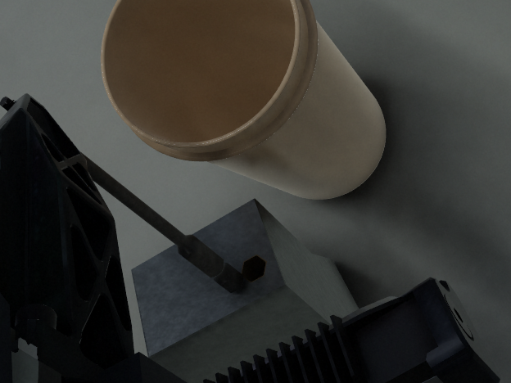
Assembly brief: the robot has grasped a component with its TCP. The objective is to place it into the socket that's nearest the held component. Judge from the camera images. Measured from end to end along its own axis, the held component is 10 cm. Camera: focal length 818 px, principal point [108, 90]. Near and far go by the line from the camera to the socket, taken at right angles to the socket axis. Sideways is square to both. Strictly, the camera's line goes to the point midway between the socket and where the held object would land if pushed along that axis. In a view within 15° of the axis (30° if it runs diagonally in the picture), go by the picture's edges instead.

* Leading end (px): [234, 282]
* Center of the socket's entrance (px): [253, 268]
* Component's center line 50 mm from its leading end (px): [135, 204]
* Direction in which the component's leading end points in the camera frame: [0.59, 0.53, 0.60]
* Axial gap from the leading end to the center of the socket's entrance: 0.9 mm
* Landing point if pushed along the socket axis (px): [236, 284]
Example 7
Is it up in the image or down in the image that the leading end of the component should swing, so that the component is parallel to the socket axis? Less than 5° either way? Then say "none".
none
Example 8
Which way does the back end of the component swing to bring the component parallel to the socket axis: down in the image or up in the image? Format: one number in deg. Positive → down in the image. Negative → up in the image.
-1
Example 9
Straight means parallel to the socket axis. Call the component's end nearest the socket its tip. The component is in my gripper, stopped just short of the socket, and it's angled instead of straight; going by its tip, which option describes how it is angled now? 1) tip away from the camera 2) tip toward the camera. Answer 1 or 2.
1
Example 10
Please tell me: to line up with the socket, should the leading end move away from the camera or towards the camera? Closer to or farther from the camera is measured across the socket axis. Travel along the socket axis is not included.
Towards
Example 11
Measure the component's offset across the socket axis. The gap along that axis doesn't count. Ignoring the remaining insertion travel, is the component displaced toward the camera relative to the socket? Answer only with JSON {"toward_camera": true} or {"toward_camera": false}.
{"toward_camera": false}
